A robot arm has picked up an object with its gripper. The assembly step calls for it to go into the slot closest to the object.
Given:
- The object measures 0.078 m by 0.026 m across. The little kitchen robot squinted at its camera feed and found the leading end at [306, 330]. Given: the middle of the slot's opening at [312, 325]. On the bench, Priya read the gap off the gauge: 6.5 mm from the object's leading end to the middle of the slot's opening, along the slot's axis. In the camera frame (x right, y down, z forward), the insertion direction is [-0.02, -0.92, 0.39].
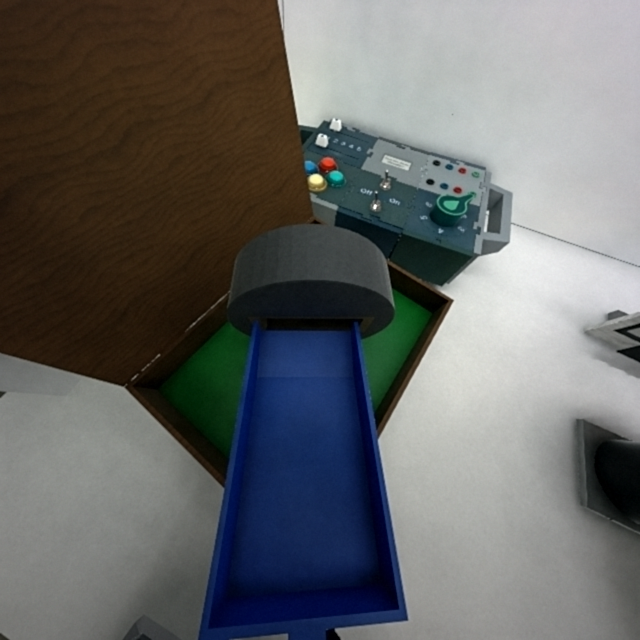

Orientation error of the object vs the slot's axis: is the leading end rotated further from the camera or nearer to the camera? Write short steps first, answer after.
If it were straight, the object would be seen about 70° from end-on
It's seen about 58° from end-on
Its back end leans 70 - 58 = 12° nearer to the camera, so its leading end points further from the camera
Answer: Further

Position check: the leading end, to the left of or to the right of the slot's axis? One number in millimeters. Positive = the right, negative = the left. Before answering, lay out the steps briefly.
Leading end at [306, 330], slot at [312, 325]
Gap along the axis ≈ 6.5 mm
Pushed straight in, it lands at [306, 323]
Its miss has a component of 5.6 px to the left
Scale that way ≈ 1.21 px/mm
Offset = 5.6 / 1.21 = 4.6 mm
Answer: -4.6

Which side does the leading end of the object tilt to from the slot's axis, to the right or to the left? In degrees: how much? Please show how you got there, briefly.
Leading end at [306, 330]
50 mm back along its center line: [306, 394]
If it were straight, that would be at [306, 396]
The difference has a component of 0.5 px to the right
At about 1.46 px/mm, that's 0.5 / 1.46 = 0.3 mm
Its back end leans asin(0.3 / 50) = 0° that way
Answer: 0 deg
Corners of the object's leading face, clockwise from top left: [253, 320], [357, 321], [351, 338], [259, 338]
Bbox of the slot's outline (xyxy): [259, 318, 363, 331]
